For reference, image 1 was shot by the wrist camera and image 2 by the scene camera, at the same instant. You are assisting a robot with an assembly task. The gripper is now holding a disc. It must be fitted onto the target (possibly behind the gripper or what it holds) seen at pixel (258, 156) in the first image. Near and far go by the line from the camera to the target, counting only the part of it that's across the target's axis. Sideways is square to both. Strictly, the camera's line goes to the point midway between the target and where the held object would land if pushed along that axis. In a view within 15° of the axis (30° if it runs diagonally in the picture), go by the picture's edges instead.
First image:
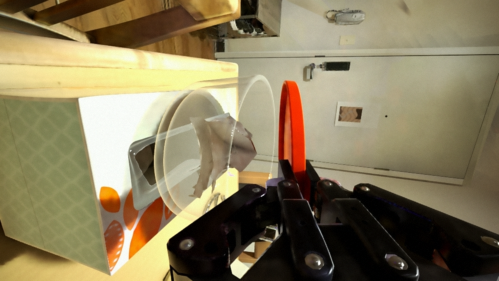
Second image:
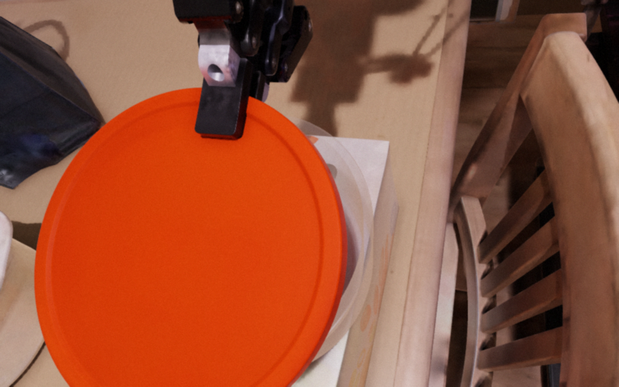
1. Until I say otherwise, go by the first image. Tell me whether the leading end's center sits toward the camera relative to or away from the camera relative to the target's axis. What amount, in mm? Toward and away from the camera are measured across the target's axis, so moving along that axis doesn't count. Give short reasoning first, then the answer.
The first image: leading end at (282, 160), target at (258, 156)
The second image: leading end at (183, 248), target at (230, 227)
Let g be the gap along the axis, d the offset away from the first image's camera, and s the offset downward in the first image
s ≈ 0.5 mm
In the first image it looks 25.1 mm out along the axis: 0.97 g + 0.25 d = 25.1
In the second image it looks 22.1 mm across the axis (down is positive): 0.99 d + 0.13 s = 22.1
Solving: g = 20.1 mm, d = 22.3 mm
=> away, 22.3 mm

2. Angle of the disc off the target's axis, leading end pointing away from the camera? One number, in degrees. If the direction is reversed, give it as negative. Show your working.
If it were straight, the disc would be seen about 82° from end-on
It's seen about 94° from end-on
Its rear end leans 94 - 82 = 12° away from the camera, so its leading end points toward the camera
=> -12

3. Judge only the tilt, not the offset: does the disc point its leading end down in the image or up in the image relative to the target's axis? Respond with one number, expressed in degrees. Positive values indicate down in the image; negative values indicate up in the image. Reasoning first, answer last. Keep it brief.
Leading end at (282, 160)
10 mm back along its center line: (292, 160)
If it were straight, that would be at (292, 161)
The difference has a component of 1.2 px up in the image
At about 0.98 px/mm, that's 1.2 / 0.98 = 1.2 mm
Its rear end leans asin(1.2 / 10) = 7° that way, so its leading end points down in the image
=> 7
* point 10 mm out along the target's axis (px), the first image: (268, 157)
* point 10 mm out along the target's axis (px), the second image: (222, 220)
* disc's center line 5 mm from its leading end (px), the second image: (177, 248)
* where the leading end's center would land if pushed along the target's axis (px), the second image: (203, 261)
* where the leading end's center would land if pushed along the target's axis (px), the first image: (263, 157)

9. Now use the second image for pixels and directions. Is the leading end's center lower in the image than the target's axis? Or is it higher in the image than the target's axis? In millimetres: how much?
lower, 22.2 mm
